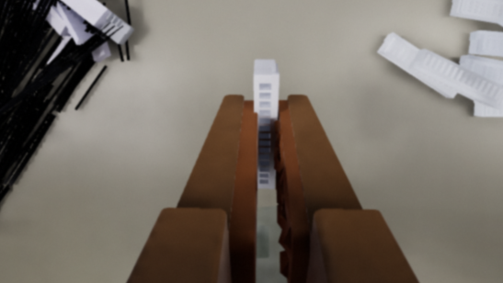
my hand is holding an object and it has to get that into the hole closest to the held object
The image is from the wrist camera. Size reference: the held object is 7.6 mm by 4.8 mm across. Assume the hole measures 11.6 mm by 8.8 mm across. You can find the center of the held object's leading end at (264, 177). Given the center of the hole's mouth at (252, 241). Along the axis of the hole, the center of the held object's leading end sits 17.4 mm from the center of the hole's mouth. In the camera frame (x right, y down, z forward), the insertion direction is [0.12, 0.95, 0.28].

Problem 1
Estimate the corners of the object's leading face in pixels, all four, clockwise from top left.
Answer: (255, 165), (274, 166), (274, 189), (254, 189)
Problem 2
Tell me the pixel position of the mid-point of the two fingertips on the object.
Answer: (265, 122)
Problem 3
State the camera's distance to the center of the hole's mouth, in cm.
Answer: 8.6 cm
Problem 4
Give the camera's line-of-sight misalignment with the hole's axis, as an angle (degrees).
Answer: 48.7
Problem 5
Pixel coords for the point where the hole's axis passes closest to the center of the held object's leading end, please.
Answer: (243, 183)
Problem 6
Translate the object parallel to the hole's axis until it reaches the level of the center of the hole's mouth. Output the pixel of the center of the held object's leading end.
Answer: (272, 234)
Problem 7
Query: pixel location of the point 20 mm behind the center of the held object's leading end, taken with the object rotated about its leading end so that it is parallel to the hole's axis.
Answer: (255, 101)
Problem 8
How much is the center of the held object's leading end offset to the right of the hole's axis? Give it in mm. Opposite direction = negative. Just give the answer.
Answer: 5.4
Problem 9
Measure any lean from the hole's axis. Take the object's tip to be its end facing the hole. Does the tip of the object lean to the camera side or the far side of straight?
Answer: It leans to the far side, by 17.5°.
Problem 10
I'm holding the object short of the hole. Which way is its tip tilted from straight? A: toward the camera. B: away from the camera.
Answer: B
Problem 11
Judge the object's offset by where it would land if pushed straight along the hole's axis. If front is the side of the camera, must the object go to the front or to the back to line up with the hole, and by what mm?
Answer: To the front, 1.4 mm.
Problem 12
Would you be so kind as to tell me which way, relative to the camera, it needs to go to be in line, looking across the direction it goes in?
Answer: Toward the camera
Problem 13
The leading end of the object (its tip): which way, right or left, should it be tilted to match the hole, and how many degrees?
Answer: Right, 4.8°
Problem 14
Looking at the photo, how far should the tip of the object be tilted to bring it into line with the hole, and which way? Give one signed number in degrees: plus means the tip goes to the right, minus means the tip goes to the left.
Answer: 4.8°
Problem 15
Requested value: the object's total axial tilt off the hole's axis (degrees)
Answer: 18.1
